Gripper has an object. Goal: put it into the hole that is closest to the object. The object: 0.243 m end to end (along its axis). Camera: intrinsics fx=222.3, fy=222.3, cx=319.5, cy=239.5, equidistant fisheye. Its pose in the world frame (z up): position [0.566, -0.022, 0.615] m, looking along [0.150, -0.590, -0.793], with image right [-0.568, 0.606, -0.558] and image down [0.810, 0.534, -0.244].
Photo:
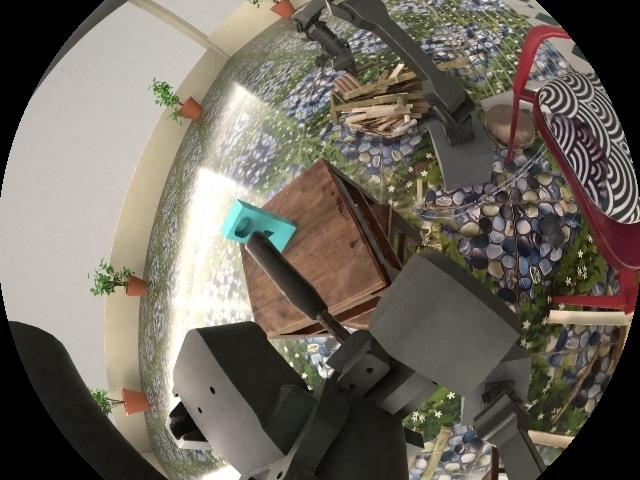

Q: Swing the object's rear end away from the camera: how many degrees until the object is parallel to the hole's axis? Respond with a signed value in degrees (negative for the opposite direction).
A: -1
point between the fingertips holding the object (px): [357, 349]
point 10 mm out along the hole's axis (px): [247, 231]
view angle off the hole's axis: 38 degrees
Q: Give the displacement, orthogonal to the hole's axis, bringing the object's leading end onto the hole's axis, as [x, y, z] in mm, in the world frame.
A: [-2.6, 0.0, 5.3]
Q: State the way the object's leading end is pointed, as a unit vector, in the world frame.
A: [0.02, -1.00, 0.04]
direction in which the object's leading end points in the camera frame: [-0.63, -0.53, 0.56]
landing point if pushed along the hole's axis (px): [246, 230]
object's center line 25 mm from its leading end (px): [263, 251]
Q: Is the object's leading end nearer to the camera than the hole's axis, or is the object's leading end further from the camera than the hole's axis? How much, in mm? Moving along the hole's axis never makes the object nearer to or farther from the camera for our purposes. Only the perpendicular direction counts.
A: 6 mm further
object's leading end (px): [254, 240]
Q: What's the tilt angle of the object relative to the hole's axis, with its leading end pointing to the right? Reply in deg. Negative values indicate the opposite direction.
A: -2
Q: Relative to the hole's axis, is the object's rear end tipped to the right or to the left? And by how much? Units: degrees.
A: 2 degrees right
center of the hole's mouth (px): [244, 227]
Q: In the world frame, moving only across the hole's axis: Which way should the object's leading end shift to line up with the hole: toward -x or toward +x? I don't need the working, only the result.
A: -x
